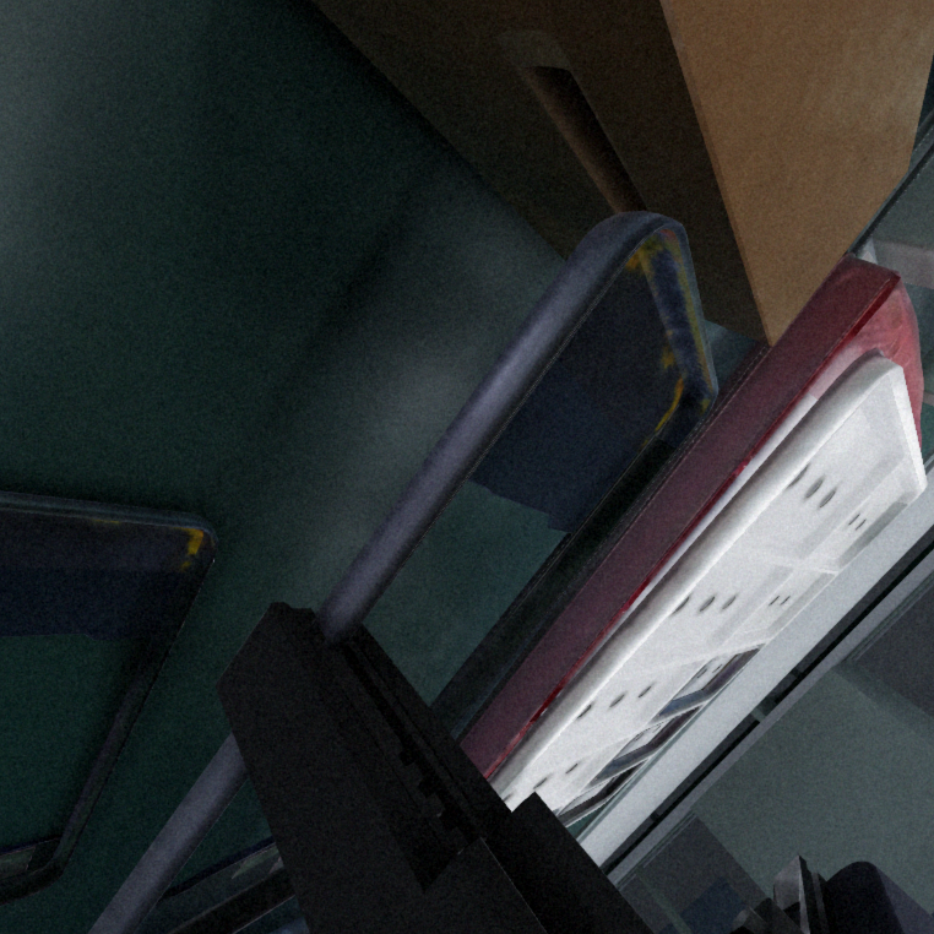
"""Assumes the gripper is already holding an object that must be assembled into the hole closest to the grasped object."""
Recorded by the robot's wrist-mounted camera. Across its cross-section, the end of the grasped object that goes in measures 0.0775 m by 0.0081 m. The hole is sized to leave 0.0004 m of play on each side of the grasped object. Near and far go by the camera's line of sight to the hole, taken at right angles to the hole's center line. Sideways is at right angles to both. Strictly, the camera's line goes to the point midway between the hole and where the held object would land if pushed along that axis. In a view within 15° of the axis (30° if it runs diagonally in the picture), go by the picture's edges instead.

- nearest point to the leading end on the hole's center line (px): (600, 273)

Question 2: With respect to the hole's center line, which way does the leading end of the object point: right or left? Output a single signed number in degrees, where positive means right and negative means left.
3
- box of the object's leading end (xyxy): [630, 193, 721, 392]
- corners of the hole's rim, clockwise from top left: (514, 62), (569, 69), (699, 301), (666, 288)
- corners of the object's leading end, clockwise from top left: (630, 193), (684, 208), (721, 392), (690, 377)

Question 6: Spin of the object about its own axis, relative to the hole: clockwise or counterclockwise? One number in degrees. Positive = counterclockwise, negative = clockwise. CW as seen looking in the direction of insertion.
0
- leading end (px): (688, 320)
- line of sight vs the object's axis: 72°
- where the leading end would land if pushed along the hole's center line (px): (728, 264)
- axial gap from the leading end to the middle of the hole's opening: 10.8 mm

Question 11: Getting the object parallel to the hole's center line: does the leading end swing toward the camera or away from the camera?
toward
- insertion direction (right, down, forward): [0.48, -0.83, -0.28]
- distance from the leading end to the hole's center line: 18.2 mm
